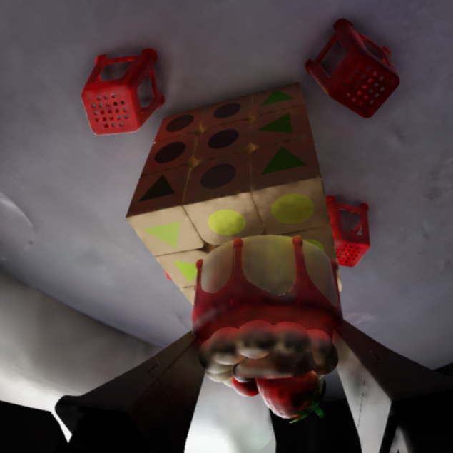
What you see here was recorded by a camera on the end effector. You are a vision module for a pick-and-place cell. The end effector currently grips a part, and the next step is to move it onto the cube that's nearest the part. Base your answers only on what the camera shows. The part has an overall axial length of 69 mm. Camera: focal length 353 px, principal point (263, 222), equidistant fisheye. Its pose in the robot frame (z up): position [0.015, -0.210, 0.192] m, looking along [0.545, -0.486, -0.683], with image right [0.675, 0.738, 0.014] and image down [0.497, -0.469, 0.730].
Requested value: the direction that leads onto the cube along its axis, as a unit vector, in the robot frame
[0.00, 0.00, -1.00]
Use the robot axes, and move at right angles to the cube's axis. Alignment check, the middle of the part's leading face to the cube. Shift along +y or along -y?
-y
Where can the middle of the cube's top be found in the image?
(246, 261)
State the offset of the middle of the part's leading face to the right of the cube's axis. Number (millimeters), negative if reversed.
+8.8
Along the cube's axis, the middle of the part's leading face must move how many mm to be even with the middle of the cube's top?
9.3 mm
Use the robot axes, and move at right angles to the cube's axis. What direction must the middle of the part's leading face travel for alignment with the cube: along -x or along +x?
-x
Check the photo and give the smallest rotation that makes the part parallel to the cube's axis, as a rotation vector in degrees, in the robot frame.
[0, -1, 0]
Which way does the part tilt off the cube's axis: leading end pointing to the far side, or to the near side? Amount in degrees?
0.3 degrees to the near side
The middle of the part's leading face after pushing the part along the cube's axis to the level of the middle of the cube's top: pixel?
(264, 260)
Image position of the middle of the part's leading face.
(264, 276)
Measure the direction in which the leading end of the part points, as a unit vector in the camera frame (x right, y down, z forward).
[-0.03, -0.73, 0.68]
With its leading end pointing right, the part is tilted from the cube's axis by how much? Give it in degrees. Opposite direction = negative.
-0.6
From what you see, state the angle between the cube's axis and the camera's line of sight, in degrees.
53.3
